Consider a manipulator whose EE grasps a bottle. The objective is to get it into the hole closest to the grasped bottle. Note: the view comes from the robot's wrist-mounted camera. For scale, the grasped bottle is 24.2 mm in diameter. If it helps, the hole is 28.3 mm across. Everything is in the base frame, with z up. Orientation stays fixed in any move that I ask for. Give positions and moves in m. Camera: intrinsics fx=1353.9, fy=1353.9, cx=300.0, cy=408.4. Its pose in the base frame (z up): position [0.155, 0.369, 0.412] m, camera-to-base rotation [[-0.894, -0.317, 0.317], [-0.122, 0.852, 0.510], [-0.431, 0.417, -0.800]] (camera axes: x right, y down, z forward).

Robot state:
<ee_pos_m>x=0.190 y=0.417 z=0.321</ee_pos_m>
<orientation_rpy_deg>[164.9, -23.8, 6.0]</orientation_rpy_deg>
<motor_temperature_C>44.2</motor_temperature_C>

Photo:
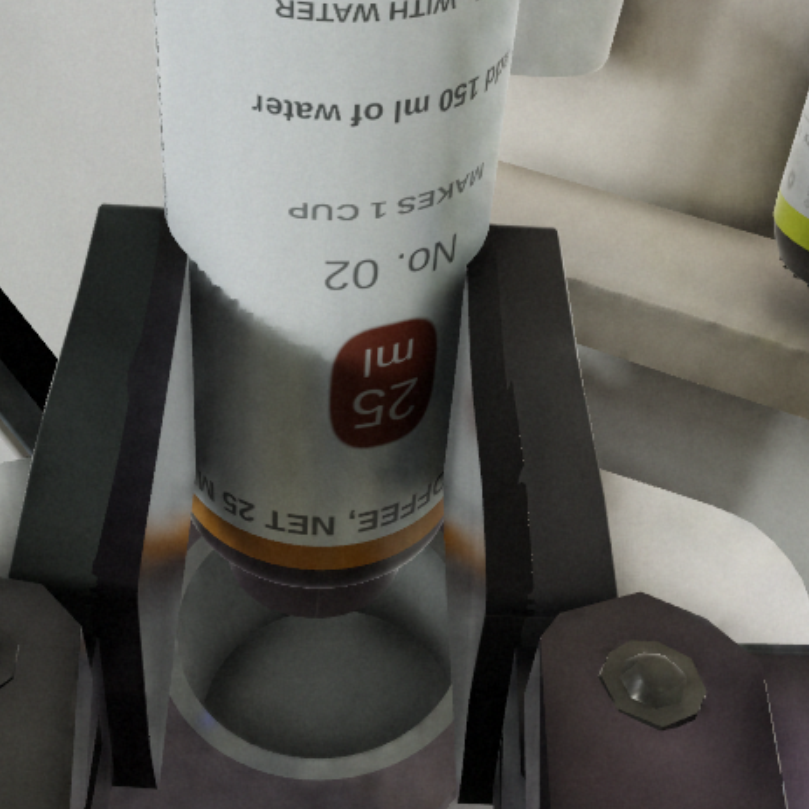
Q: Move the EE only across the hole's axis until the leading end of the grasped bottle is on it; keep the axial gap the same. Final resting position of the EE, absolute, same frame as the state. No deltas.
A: x=0.189 y=0.418 z=0.322
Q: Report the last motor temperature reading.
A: 44.2 C
